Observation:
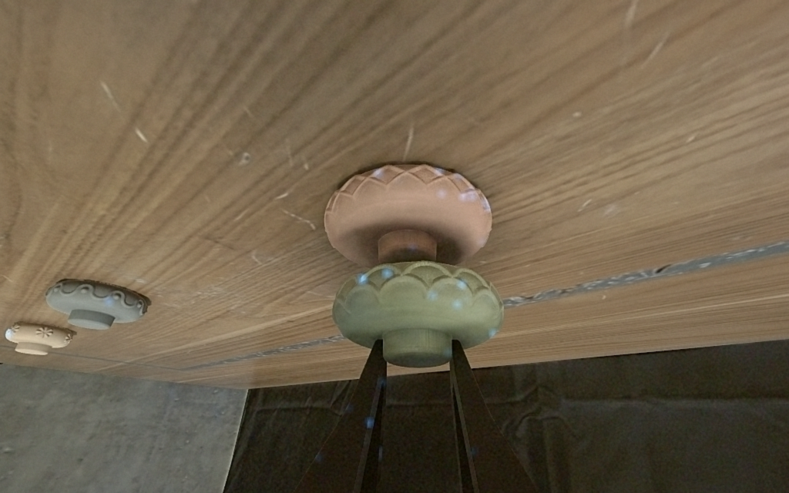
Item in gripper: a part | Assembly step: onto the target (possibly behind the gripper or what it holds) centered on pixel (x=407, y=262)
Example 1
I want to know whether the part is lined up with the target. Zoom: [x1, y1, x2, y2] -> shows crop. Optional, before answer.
[270, 130, 530, 390]
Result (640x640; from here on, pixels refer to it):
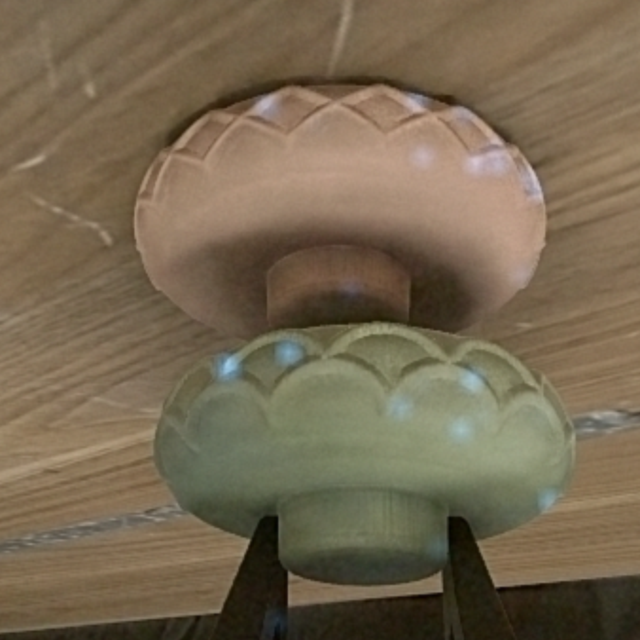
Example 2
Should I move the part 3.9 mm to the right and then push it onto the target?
Not yet. That move goes the wrong way. Tilt the part's tail end 3.3° away from the viewer, pivoting on its leading end. Move the part 3.9 mm to the left. Then guide it straight on.
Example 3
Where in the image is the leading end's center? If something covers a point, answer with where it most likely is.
x=360, y=408
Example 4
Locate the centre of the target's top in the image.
x=337, y=325
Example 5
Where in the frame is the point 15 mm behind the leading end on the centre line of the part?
x=361, y=495
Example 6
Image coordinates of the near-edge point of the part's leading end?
x=363, y=312
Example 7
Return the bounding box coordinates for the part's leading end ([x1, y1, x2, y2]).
[174, 315, 549, 472]
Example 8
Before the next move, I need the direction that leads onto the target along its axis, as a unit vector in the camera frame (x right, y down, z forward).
[0.02, -0.87, 0.50]
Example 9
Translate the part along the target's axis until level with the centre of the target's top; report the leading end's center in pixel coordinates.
x=359, y=324
